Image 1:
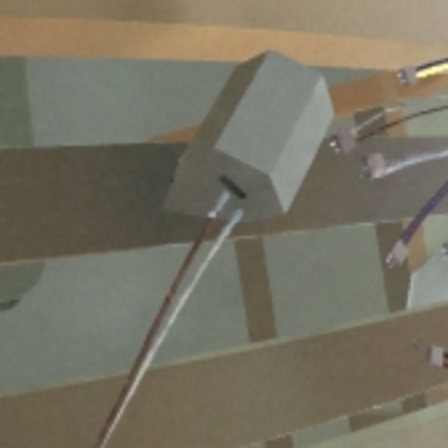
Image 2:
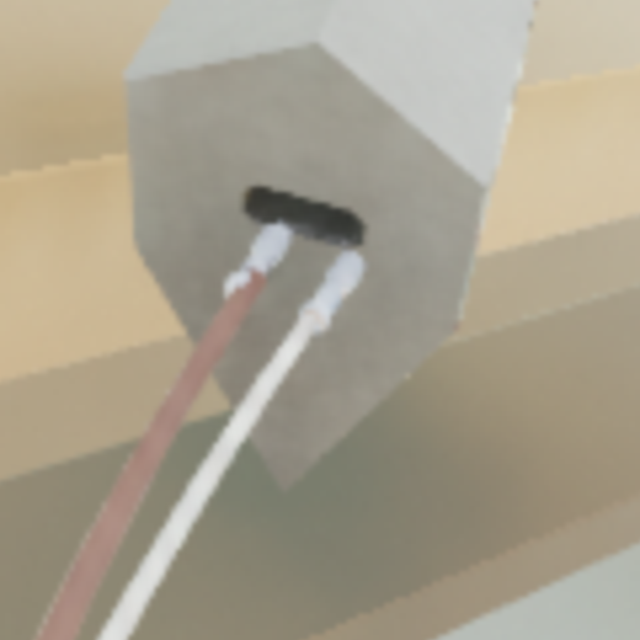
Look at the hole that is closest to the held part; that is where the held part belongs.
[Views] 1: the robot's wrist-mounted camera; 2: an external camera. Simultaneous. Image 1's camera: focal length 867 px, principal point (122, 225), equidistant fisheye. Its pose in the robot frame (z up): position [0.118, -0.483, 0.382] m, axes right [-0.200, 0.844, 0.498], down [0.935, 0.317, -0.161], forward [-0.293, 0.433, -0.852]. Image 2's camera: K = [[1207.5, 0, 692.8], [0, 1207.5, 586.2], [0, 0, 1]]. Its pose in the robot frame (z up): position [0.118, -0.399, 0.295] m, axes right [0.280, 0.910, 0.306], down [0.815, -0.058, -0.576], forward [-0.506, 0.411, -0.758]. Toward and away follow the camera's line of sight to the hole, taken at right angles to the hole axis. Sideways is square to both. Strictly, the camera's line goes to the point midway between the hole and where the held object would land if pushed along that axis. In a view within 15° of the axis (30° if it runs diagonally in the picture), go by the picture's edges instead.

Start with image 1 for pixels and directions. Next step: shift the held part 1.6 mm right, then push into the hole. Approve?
No. That move goes the wrong way. Swing the held part's tail end 8° to the far side, pivoting on its leading end. Shift the held part 1.6 mm left. Then slide it straight in.
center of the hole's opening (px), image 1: (232, 187)
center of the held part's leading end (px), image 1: (233, 201)
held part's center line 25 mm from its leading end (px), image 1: (181, 291)
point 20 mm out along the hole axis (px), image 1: (190, 263)
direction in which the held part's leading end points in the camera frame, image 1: [0.46, -0.71, 0.54]
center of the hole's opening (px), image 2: (304, 217)
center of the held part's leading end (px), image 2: (318, 244)
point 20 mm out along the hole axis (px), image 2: (214, 443)
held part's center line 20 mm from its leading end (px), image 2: (201, 443)
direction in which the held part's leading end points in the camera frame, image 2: [0.07, -0.70, 0.71]
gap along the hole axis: 2.8 mm
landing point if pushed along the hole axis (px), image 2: (328, 217)
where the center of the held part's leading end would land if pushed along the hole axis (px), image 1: (238, 190)
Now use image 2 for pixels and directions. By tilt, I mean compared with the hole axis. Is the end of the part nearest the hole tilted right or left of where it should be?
right
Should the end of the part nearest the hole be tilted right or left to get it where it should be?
left
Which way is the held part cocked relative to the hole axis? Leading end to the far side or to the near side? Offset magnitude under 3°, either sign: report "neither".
far side
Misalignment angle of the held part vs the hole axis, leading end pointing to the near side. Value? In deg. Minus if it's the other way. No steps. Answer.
-6
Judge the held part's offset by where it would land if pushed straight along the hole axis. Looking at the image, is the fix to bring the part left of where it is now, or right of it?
The fix is to bring it left.
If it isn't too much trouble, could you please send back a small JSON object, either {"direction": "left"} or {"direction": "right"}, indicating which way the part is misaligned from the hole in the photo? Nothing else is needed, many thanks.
{"direction": "right"}
